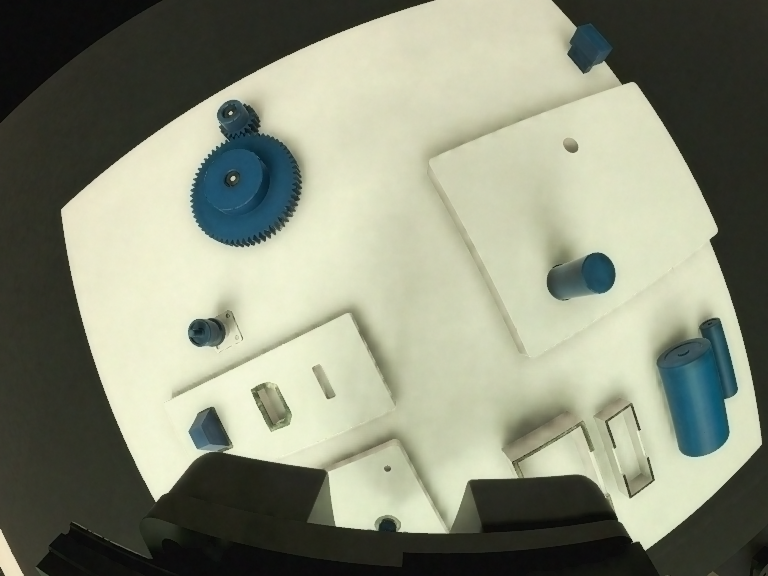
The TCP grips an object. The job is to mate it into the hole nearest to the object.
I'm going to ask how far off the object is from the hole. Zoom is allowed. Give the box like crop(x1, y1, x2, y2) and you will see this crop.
crop(350, 470, 450, 570)
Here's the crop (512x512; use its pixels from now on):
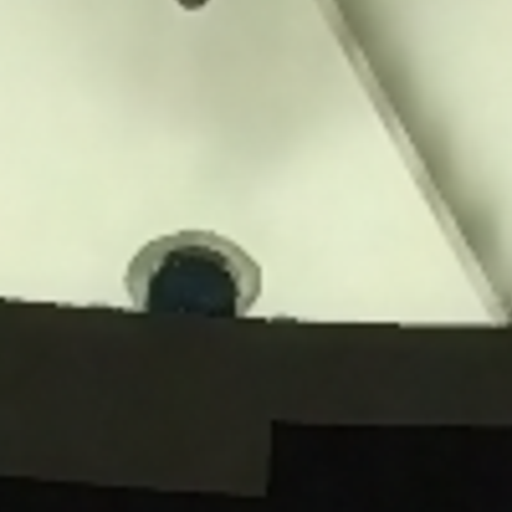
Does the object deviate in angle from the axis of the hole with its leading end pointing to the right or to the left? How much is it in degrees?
Can't tell exactly from this view: somewhere between 16° left and 14° right. A closer look or another angle would help.
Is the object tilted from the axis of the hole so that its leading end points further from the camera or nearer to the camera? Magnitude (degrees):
Hard to tell from this view: probably between 1° nearer and 30° further. I'd look again from closer, or from another side.
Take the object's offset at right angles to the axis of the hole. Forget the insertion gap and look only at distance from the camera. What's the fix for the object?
Move it away from the camera.
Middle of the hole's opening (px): (195, 283)
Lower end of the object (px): (191, 291)
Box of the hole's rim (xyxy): [149, 245, 241, 319]
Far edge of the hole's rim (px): (192, 319)
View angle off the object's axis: 27°
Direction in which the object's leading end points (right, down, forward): [0.04, 0.16, 0.99]
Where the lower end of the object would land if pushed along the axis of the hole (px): (197, 219)
